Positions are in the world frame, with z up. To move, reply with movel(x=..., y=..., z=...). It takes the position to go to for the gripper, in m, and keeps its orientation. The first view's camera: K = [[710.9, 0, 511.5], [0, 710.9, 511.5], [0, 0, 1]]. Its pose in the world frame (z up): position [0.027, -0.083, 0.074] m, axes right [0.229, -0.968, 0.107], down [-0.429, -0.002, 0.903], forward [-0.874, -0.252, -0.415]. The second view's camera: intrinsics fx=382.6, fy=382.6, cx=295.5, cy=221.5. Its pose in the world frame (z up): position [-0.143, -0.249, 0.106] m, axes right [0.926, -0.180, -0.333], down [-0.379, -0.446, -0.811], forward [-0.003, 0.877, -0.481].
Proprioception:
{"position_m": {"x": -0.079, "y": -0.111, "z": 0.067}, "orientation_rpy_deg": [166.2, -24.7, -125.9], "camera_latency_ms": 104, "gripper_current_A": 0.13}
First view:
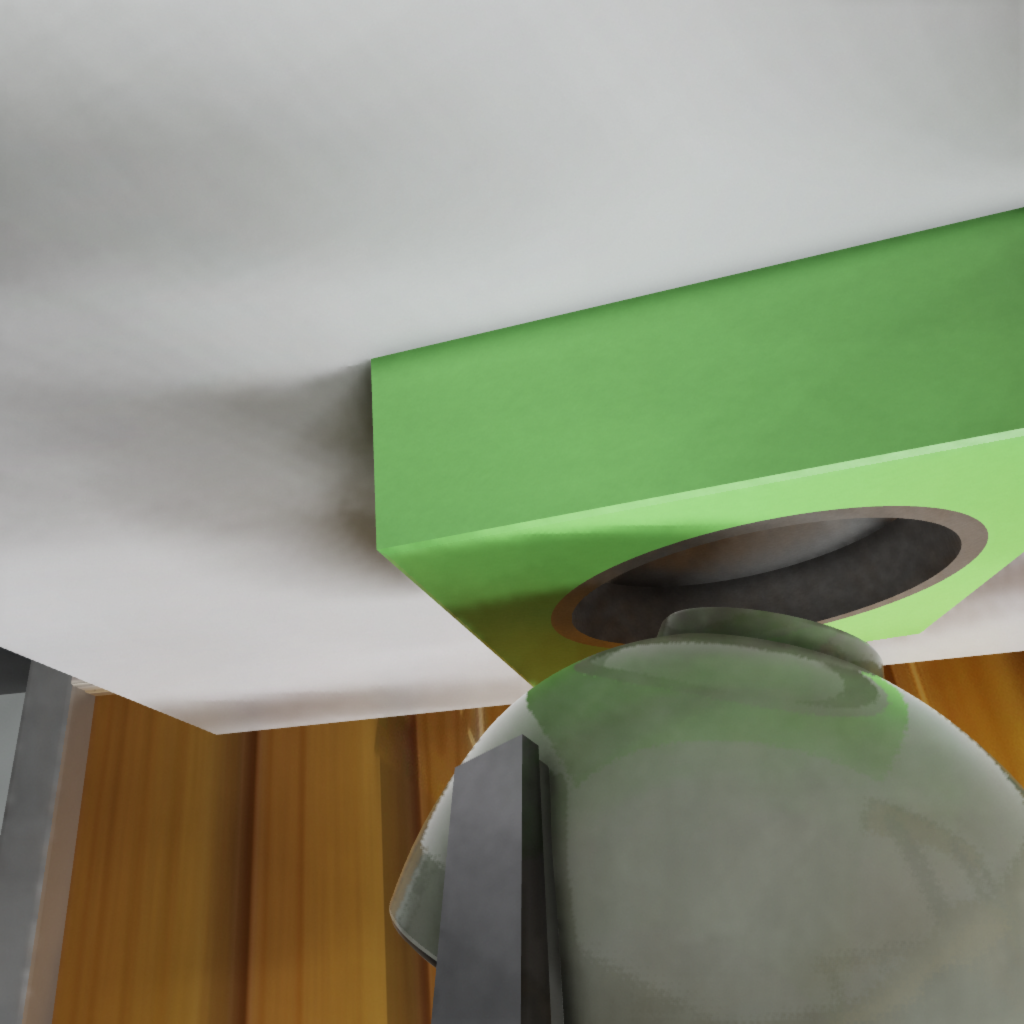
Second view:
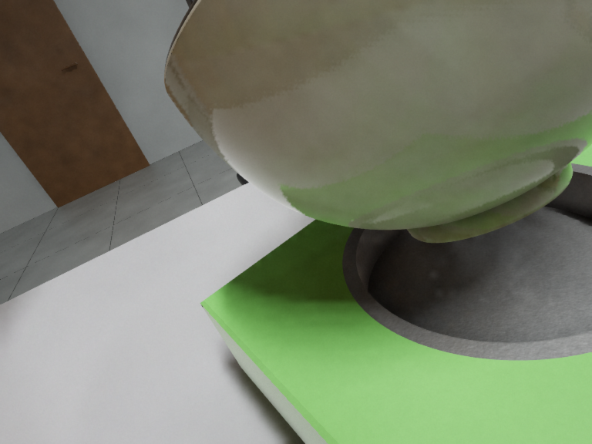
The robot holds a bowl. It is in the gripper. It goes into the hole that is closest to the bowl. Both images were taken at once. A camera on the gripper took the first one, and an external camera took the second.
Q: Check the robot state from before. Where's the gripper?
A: {"x": -0.079, "y": -0.111, "z": 0.067}
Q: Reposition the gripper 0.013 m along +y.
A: movel(x=-0.079, y=-0.098, z=0.067)
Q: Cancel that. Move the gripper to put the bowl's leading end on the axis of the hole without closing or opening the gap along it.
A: movel(x=-0.079, y=-0.111, z=0.067)
